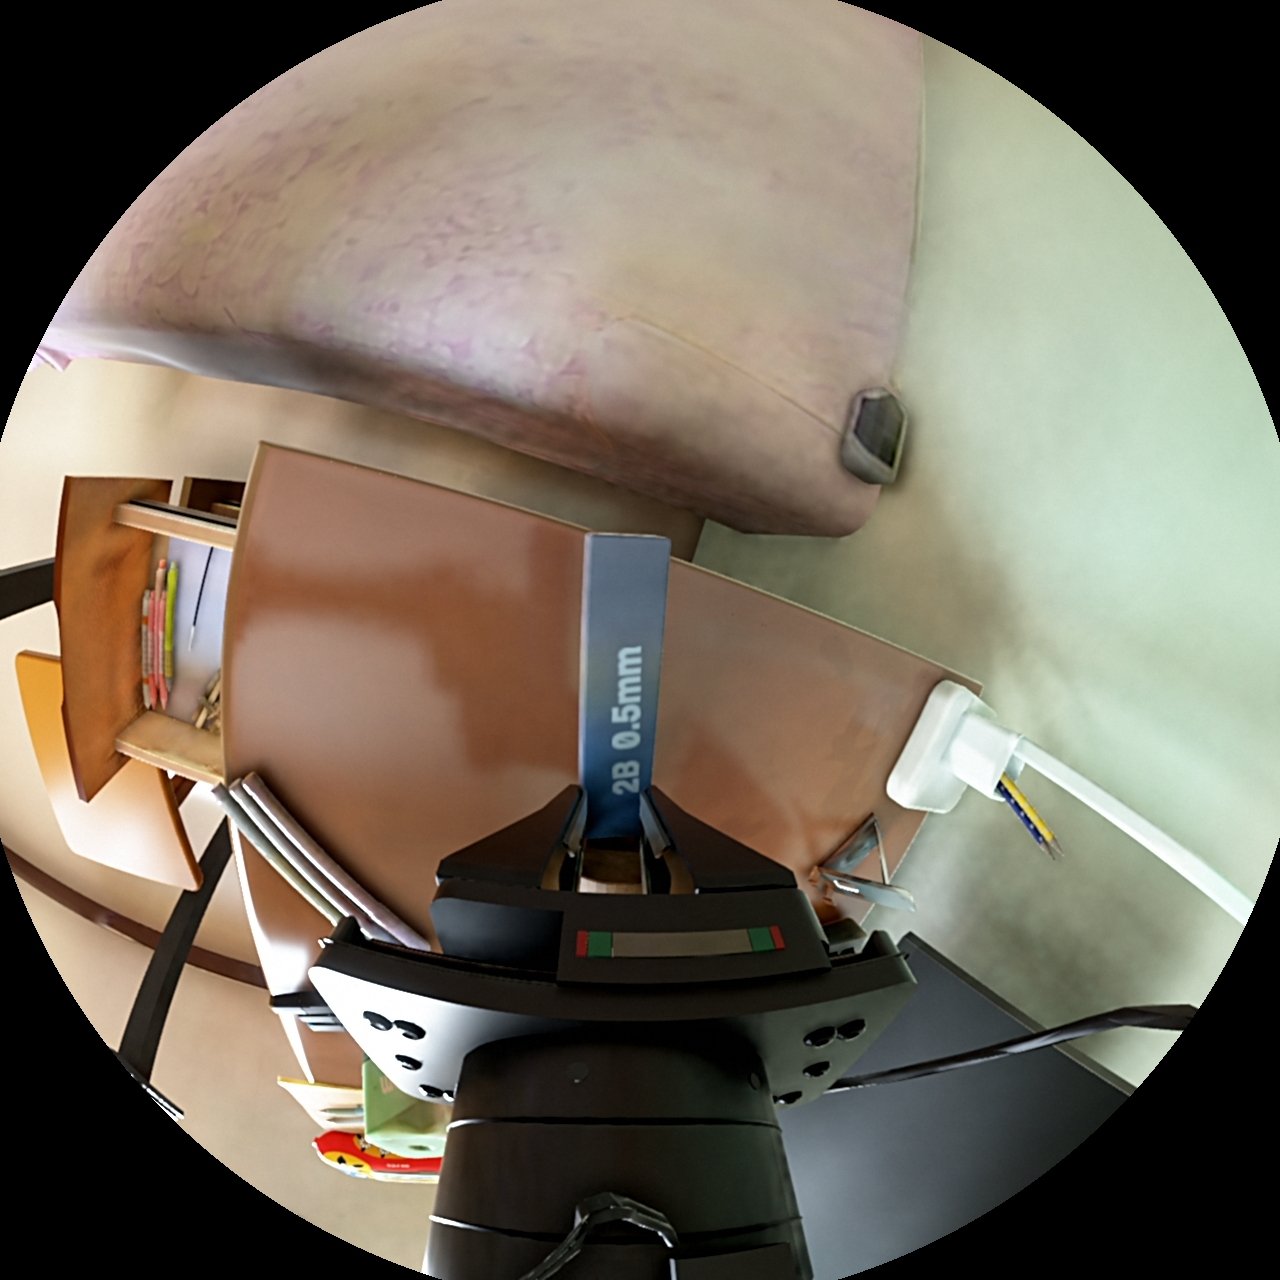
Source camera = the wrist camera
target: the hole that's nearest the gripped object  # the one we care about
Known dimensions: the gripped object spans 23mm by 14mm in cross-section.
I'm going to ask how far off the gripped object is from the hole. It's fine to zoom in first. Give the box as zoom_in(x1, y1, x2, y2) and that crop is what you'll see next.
zoom_in(400, 600, 740, 940)
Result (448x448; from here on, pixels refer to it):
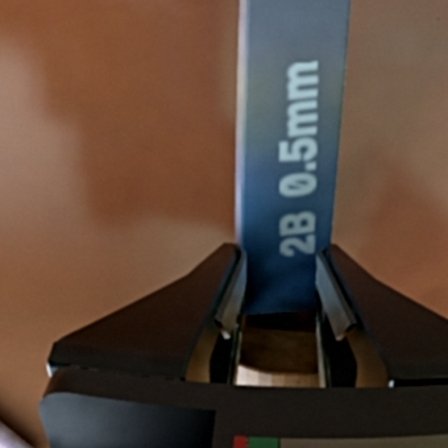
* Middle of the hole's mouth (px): (285, 313)
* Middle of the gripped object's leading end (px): (279, 297)
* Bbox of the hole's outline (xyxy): [239, 293, 327, 333]
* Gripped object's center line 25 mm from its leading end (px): (282, 222)
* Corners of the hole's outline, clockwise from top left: (246, 293), (327, 301), (327, 333), (239, 325)
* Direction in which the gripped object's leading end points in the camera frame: [-0.06, 0.96, 0.27]
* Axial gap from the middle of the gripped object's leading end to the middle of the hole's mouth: 5 mm
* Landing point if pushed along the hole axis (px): (278, 311)

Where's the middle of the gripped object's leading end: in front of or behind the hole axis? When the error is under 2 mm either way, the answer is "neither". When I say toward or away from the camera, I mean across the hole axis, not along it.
neither

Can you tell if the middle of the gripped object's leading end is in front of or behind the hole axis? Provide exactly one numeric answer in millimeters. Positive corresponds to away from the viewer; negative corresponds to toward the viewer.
+1

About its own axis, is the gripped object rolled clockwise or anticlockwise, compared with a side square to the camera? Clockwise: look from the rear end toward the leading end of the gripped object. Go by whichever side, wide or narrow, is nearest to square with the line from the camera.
Anticlockwise

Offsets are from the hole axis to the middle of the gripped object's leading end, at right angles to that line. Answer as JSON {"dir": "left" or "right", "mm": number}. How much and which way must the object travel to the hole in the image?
{"dir": "right", "mm": 2}

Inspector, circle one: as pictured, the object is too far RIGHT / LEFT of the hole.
Left

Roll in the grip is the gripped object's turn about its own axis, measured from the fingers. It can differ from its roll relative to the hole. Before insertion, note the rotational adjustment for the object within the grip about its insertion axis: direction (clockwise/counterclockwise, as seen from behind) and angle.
Clockwise, 10.6°

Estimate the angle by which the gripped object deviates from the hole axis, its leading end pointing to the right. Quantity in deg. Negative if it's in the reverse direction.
+0.8

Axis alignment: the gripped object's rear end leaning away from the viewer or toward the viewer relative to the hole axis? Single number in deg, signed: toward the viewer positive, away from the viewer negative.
+0.9

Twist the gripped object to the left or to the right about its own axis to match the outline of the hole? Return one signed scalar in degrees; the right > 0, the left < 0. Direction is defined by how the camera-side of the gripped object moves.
-14.6

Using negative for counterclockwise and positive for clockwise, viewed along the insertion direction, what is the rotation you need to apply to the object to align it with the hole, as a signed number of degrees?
+14.6°
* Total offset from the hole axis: 2 mm
